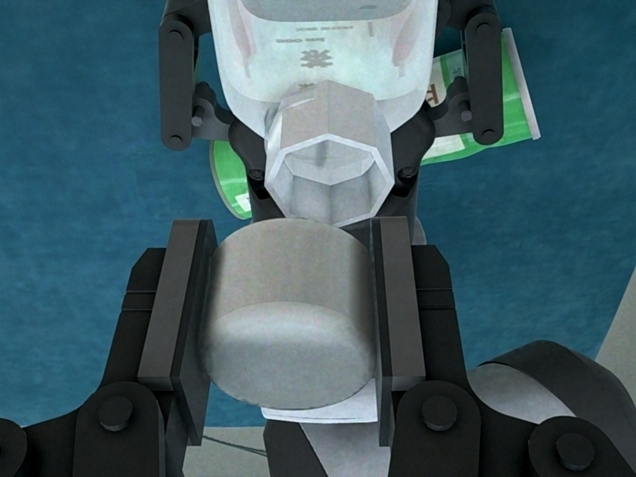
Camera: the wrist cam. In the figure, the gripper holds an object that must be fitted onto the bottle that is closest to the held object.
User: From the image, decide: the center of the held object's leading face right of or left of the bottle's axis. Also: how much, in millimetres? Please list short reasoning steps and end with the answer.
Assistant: Leading end at [293, 275], bottle at [329, 184]
Gap along the axis ≈ 18.2 mm
Pushed straight on, it lands at [296, 209]
Its miss has a component of 32.4 px left
Scale that way ≈ 4.82 px/mm
Offset = 32.4 / 4.82 = 6.7 mm
Answer: 6.7 mm left

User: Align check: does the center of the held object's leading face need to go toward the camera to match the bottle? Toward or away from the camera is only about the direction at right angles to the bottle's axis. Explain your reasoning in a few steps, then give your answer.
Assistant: Leading end at [293, 275], bottle at [329, 184]
Gap along the axis ≈ 18.2 mm
Pushed straight on, it lands at [296, 209]
Its miss has a component of 25.9 px away from the camera
Scale that way ≈ 3.49 px/mm
Offset = 25.9 / 3.49 = 7.4 mm
Answer: yes

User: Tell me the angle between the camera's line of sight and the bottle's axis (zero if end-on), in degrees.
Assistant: 43

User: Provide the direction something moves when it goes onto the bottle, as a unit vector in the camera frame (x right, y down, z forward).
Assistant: [0.01, -0.73, 0.68]

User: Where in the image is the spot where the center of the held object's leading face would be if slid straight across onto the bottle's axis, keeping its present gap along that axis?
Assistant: [329, 251]
